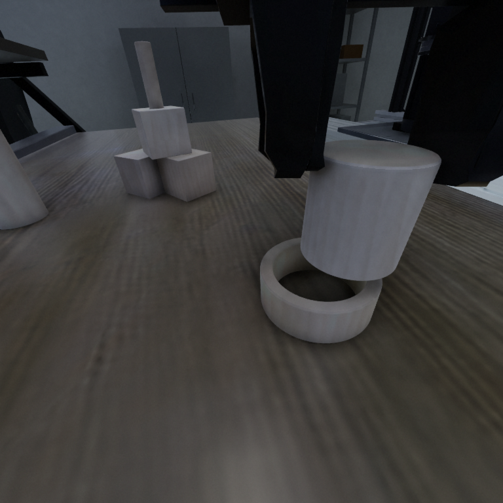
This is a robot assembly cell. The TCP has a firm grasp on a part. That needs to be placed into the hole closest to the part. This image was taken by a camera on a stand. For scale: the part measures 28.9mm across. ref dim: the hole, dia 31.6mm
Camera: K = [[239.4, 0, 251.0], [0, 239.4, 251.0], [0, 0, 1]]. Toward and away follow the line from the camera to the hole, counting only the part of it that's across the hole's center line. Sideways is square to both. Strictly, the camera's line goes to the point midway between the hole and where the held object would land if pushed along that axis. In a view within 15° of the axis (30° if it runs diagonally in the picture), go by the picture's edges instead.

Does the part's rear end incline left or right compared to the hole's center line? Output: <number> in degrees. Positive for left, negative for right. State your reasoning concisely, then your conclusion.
Lower end at [346, 250]
30 mm back along its center line: [372, 150]
If it were straight, that would be at [368, 151]
The difference has a component of 4.4 px right
At about 4.43 px/mm, that's 4.4 / 4.43 = 1.0 mm
Its rear end leans asin(1.0 / 30) = 2° that way, so its lower end points left
=> -2
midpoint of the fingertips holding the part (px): [365, 187]
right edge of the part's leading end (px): [396, 260]
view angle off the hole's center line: 52 degrees
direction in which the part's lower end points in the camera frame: [0.01, 0.82, 0.57]
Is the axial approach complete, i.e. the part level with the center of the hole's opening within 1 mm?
no
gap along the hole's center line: 8.7 mm
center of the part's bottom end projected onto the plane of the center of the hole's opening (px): [341, 271]
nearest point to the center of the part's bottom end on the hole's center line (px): [321, 246]
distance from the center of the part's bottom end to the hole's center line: 7.8 mm
